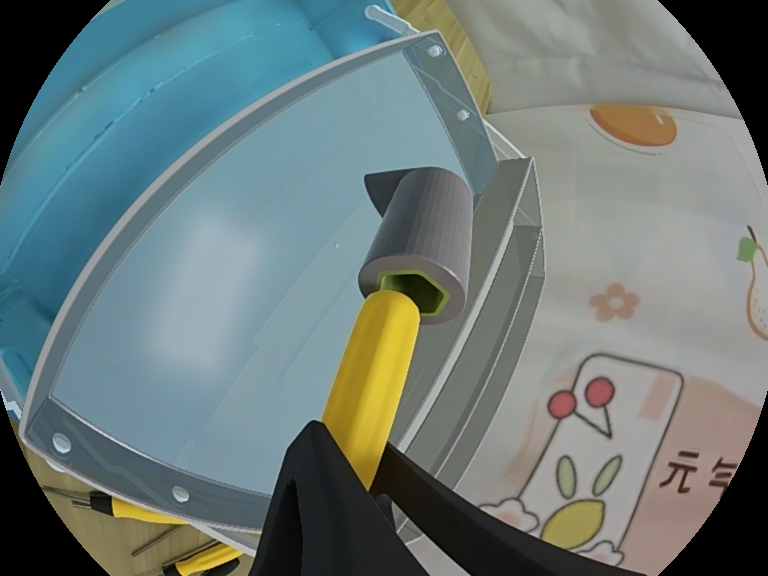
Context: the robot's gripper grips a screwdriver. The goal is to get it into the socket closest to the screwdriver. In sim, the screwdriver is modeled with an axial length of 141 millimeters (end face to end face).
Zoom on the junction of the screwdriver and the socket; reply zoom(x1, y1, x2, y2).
zoom(270, 210, 550, 490)
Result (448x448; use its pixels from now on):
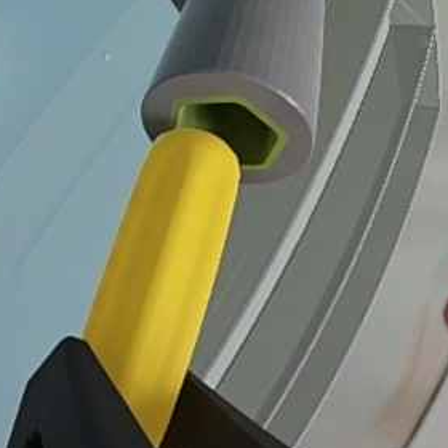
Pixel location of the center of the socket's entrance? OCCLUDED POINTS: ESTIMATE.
[224, 136]
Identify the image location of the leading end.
[200, 140]
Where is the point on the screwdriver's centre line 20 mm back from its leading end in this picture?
[168, 243]
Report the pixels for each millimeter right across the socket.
5.6
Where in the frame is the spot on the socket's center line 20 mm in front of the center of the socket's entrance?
[197, 236]
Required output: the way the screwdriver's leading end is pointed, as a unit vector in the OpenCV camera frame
[0.28, -0.84, 0.47]
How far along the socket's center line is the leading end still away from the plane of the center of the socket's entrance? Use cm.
0.08 cm
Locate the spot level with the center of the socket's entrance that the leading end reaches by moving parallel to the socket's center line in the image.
[201, 137]
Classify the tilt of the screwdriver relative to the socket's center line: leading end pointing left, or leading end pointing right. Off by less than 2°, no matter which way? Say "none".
none
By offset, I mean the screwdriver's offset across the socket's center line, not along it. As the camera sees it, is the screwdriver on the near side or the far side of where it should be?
the far side
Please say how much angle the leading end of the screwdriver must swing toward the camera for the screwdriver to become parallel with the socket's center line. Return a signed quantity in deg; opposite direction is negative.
-8
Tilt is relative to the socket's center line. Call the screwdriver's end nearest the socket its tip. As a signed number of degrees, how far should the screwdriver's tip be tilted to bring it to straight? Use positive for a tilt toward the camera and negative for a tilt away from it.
-8°
